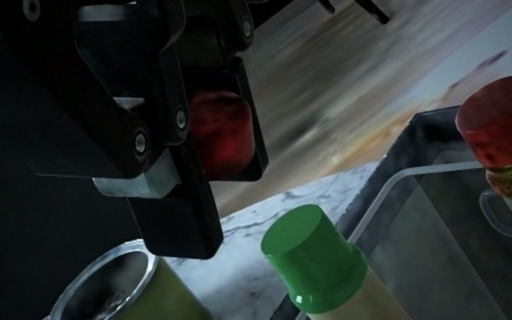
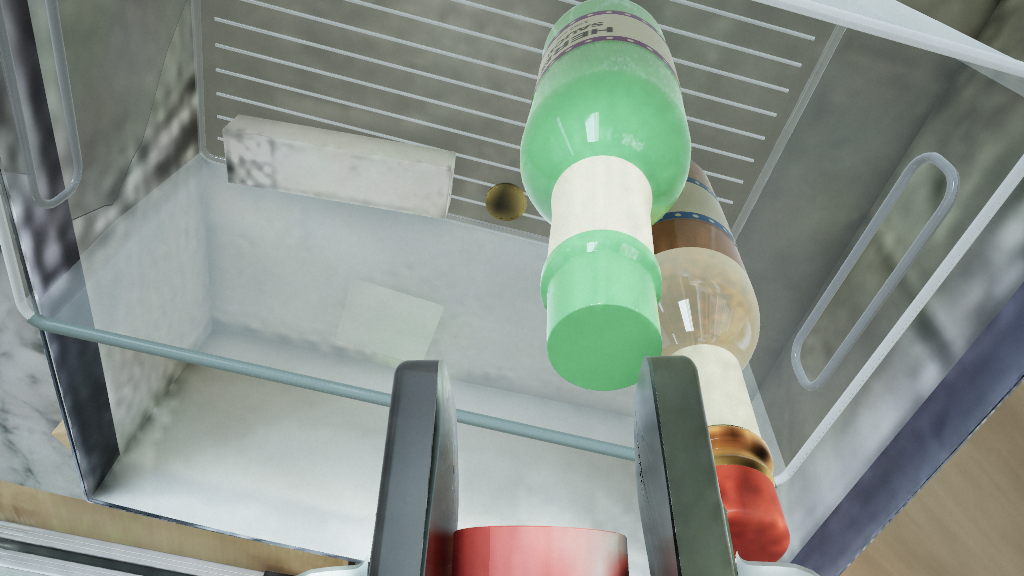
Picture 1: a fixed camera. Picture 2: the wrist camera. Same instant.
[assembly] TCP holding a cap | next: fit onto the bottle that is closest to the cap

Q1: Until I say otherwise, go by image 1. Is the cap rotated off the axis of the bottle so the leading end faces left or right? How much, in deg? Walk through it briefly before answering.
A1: Leading end at (209, 153)
10 mm back along its center line: (204, 123)
If it were straight, that would be at (187, 125)
The difference has a component of 14.4 px right
At about 3.82 px/mm, that's 14.4 / 3.82 = 3.8 mm
Its back end leans asin(3.8 / 10) = 22° that way, so its leading end points left
Answer: 22° left

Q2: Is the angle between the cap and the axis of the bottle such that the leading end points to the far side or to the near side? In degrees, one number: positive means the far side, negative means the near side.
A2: 19

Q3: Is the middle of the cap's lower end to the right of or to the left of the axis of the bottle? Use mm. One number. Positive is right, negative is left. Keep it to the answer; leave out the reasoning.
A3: -5.1

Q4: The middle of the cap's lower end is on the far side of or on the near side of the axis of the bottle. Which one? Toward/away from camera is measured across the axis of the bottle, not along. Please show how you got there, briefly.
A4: Image 1: leading end at (209, 153), bottle at (290, 229)
Image 2: leading end at (539, 535), bottle at (603, 349)
Let g be the gap along the axis, d the offset away from image 1's camera, and s the offset to the right in image 1
s ≈ -5.1 mm
In image 1 it looks 29.1 mm out along the axis: 0.89 g + 0.46 d = 29.1
In image 2 it looks -10.8 mm across the axis (right is positive): 0.82 d + 0.58 s = -10.8
Solving: g = 37.6 mm, d = -9.6 mm
Answer: Near side
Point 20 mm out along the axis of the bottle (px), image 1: (252, 178)
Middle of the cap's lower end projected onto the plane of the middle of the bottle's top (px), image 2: (546, 358)
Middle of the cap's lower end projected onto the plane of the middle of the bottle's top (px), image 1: (285, 252)

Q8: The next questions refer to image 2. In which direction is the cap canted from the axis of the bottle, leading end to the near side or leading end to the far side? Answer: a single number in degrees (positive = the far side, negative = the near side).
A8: -29

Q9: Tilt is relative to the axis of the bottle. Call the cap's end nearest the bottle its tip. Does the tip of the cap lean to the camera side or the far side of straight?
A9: It leans to the camera side, by 29°.
